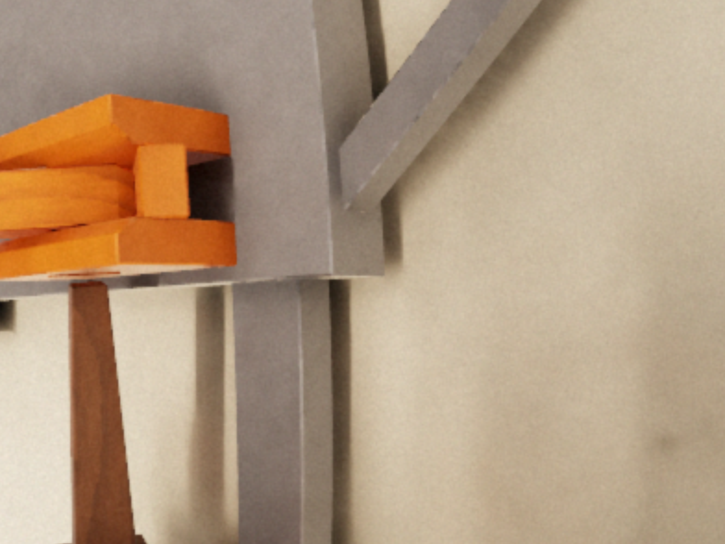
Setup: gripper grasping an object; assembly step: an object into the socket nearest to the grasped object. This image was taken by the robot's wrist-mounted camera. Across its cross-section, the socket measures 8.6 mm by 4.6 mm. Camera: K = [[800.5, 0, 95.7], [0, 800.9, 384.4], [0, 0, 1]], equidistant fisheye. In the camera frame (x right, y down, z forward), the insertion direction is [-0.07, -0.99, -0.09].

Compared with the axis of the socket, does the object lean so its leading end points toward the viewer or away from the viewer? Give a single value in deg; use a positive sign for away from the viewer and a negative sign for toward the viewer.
-9

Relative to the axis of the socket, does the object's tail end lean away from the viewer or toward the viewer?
away

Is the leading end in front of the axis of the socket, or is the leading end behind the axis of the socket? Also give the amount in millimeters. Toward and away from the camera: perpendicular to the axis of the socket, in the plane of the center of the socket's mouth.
Hard to tell from this view: probably between 22.0 mm in front and 1.0 mm behind. I'd look again from closer, or from another side.

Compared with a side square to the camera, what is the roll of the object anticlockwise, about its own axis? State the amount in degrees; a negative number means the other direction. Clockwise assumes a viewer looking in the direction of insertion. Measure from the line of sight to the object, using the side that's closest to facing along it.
-8

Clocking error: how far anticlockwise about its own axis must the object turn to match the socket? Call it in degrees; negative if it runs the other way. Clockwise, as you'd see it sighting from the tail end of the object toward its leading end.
10
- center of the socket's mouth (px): (84,273)
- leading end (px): (87,283)
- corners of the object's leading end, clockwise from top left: (67,283), (103,280), (108,283), (71,287)
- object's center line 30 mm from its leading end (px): (100,493)
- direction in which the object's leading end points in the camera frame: [-0.06, -0.97, -0.25]
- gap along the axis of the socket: 1.5 mm
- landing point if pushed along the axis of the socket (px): (86,272)
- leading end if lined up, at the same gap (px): (85,284)
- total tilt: 9 deg
